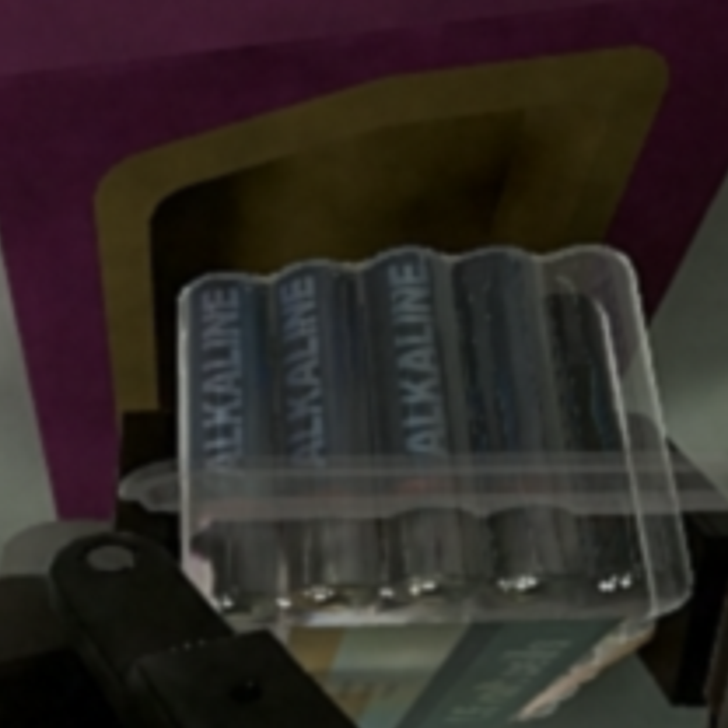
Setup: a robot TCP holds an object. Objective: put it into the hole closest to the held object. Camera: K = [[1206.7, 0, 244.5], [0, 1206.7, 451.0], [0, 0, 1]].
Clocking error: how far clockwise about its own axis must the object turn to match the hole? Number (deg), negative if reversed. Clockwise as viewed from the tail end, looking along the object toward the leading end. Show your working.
Across its leading end, its midline runs from (182,374) to (568,370)
Matched to the hole, that would run from (182,373) to (567,371)
So it's rolled about 1° counterclockwise
So: 1
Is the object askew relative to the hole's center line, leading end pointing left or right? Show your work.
Leading end at (376,372)
30 mm back along its center line: (393,576)
If it were straight, that would be at (439,560)
The difference has a component of 48.8 px left
At about 7.78 px/mm, that's 48.8 / 7.78 = 6.3 mm
Its tail end leans asin(6.3 / 30) = 12° that way, so its leading end points right
So: right
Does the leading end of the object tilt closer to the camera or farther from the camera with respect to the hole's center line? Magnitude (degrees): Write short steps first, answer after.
If it were straight, the object would be seen about 58° from end-on
It's seen about 63° from end-on
Its tail end leans 63 - 58 = 5° farther from the camera, so its leading end points closer to the camera
So: closer, 5°
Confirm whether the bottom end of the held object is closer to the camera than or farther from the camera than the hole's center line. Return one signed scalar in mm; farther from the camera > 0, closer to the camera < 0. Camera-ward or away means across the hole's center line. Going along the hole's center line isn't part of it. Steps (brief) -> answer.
Leading end at (376,372), hole at (356,307)
Gap along the axis ≈ 12.4 mm
Pushed straight in, it lands at (354,304)
Its miss has a component of 3.5 px closer to the camera
Scale that way ≈ 4.01 px/mm
Offset = 3.5 / 4.01 = 0.9 mm
So: -0.9
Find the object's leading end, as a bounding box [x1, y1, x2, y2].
[179, 240, 618, 465]
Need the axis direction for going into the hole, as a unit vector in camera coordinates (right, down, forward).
[-0.21, -0.83, 0.51]
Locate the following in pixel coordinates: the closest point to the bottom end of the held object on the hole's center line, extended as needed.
(378,375)
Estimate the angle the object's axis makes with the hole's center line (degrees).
13°
